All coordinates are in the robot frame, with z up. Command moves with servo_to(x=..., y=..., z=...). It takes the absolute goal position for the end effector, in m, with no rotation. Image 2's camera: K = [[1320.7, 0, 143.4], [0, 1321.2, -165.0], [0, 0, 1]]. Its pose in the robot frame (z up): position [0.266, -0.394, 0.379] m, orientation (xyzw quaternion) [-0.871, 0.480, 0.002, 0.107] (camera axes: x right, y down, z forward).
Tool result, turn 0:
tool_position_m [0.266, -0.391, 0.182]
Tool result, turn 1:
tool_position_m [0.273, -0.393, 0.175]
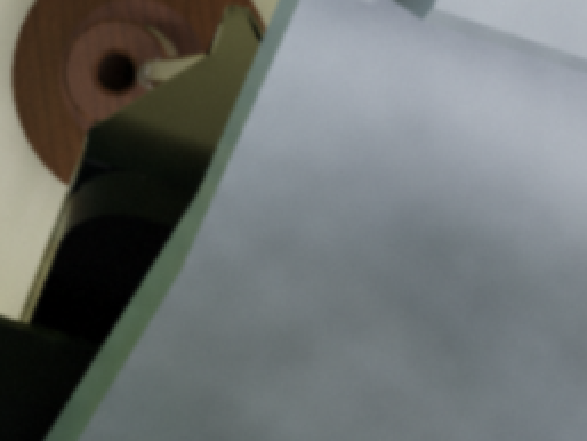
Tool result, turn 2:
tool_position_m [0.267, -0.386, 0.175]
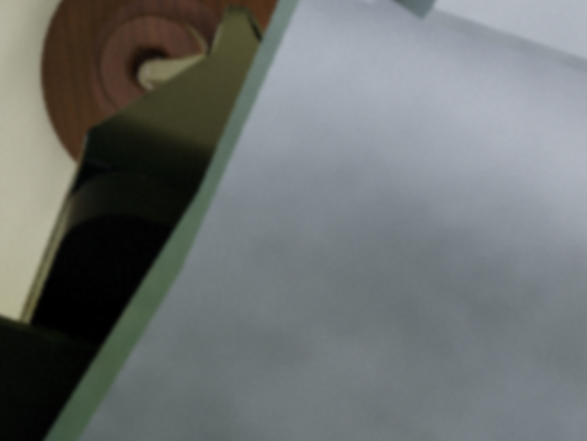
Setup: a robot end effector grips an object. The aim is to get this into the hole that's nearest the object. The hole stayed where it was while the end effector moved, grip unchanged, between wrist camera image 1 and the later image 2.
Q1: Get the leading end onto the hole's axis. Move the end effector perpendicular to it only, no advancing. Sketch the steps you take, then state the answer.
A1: Now at [0.267, -0.386, 0.175]
Move by [0.001, 0.001, 0.000]
x: 0.267 + 0.001 = 0.268
y: -0.386 + 0.001 = -0.385
z: 0.175 + 0.000 = 0.175
=> servo_to(x=0.268, y=-0.385, z=0.175)
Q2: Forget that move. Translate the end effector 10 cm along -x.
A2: servo_to(x=0.167, y=-0.386, z=0.175)
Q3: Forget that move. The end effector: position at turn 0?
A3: [0.266, -0.391, 0.182]
